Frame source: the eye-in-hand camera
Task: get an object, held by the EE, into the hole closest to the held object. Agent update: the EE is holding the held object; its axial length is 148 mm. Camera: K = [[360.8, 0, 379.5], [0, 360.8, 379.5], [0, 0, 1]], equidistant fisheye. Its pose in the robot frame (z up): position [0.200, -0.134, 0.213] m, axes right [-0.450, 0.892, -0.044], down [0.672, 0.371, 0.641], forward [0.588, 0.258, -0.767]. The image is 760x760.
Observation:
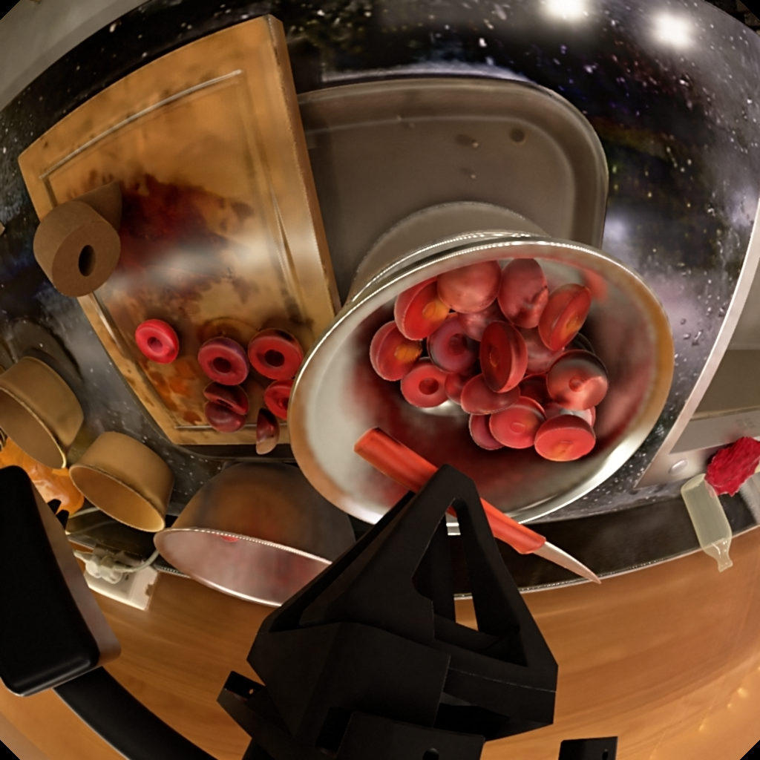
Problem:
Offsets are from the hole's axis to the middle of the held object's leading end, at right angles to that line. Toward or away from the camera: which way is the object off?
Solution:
Away from the camera
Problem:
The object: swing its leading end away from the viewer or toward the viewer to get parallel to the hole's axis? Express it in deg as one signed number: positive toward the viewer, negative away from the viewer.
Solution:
-9
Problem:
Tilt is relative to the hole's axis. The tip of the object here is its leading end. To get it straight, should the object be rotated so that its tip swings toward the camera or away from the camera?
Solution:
Away from the camera
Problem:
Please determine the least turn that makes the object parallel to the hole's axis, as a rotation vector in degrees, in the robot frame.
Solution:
[8, -2, 5]
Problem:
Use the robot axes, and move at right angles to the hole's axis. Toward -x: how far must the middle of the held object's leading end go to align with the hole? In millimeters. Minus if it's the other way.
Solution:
-4.5
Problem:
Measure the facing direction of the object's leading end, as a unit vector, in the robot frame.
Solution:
[-0.09, -0.96, -0.25]
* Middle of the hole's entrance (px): (87, 260)
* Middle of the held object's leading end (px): (361, 437)
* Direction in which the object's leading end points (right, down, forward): [-0.81, -0.58, -0.11]
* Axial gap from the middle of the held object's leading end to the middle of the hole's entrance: 148.0 mm
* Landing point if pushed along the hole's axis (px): (122, 242)
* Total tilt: 10 degrees
